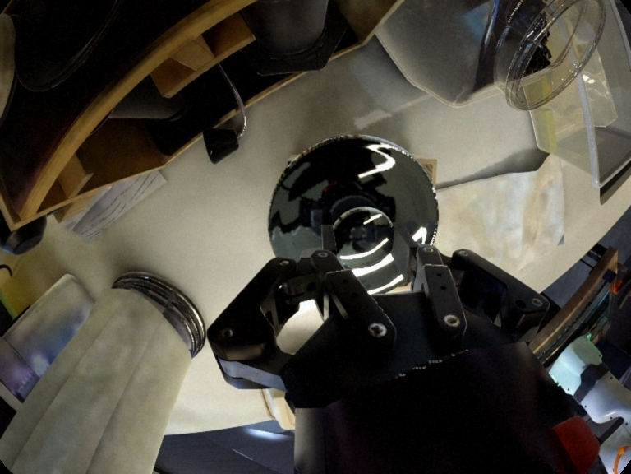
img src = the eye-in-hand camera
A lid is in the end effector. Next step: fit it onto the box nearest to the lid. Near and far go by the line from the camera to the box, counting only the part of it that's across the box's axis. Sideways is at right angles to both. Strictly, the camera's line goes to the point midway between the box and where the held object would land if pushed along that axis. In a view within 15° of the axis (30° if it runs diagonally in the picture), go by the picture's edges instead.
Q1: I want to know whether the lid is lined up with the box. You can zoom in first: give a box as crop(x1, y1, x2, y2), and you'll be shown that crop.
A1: crop(200, 50, 500, 350)
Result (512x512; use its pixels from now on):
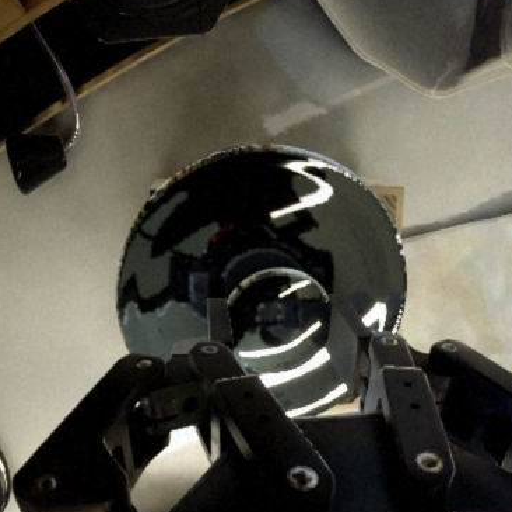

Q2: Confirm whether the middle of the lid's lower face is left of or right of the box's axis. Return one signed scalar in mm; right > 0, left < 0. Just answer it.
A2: -3

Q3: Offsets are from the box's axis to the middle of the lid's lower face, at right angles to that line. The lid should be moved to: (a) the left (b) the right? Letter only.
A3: b

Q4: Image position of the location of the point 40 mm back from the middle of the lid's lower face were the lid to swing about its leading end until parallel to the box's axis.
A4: [283, 326]

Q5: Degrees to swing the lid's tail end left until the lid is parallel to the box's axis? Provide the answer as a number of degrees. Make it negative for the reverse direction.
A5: -2

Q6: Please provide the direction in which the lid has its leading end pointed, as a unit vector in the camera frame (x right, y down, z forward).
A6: [-0.01, -0.36, 0.93]

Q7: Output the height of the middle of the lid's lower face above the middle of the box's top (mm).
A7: 25 mm

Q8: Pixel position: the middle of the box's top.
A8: [282, 312]

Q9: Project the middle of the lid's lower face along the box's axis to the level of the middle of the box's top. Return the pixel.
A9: [253, 274]

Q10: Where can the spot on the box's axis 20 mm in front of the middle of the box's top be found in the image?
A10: [291, 327]

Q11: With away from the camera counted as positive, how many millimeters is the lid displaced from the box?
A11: -26 mm

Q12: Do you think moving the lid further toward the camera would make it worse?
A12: Yes

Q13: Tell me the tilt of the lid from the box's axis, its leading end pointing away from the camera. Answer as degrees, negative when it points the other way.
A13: 2

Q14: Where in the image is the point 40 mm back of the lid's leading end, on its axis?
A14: [278, 324]

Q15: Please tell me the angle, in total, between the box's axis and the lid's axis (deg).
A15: 3 degrees

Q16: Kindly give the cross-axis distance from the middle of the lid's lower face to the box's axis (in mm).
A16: 26 mm
